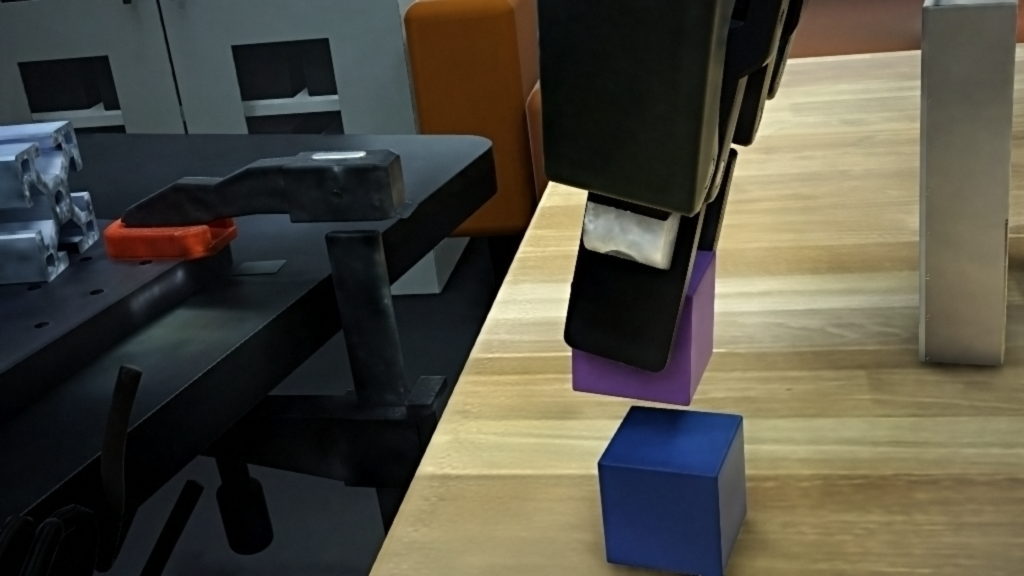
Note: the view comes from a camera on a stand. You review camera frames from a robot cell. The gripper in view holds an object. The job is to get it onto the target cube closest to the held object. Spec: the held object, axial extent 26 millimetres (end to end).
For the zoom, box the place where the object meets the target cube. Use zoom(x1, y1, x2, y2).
zoom(540, 240, 870, 570)
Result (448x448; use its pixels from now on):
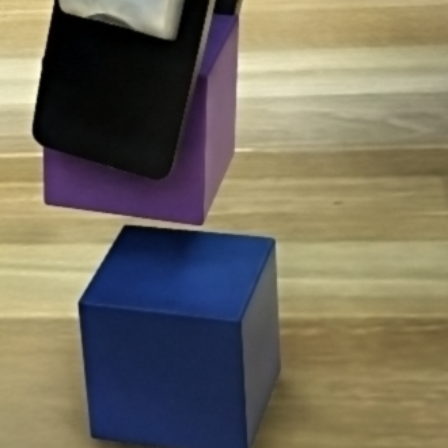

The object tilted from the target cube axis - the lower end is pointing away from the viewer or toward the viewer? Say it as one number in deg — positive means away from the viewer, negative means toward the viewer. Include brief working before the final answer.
If it were straight, the object would be seen about 63° from end-on
It's seen about 62° from end-on
Its tail end leans 63 - 62 = 1° toward the viewer, so its lower end points away from the viewer
So: +1

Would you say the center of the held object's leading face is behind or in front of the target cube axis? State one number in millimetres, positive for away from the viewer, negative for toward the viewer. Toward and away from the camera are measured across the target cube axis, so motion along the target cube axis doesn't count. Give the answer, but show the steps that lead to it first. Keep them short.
Lower end at (141, 179), target cube at (178, 268)
Gap along the axis ≈ 9.9 mm
Pushed straight on, it lands at (145, 233)
Its miss has a component of 36.6 px away from the viewer
Scale that way ≈ 3.08 px/mm
Offset = 36.6 / 3.08 = 11.9 mm
So: +11.9

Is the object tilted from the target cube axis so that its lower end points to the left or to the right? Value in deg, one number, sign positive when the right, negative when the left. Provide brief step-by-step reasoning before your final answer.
Lower end at (141, 179)
10 mm back along its center line: (141, 124)
If it were straight, that would be at (137, 124)
The difference has a component of 4.7 px to the right
At about 6.3 px/mm, that's 4.7 / 6.3 = 0.7 mm
Its tail end leans asin(0.7 / 10) = 4° that way, so its lower end points to the left
So: -4

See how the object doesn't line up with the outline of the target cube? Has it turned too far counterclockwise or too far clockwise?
counterclockwise

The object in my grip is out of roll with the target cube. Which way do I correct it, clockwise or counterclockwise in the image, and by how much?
Clockwise, by 2°.
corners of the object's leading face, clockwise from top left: (86, 136), (235, 154), (202, 228), (42, 206)
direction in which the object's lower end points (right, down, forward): [0.04, 0.91, 0.40]
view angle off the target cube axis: 60 deg
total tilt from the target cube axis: 4 deg
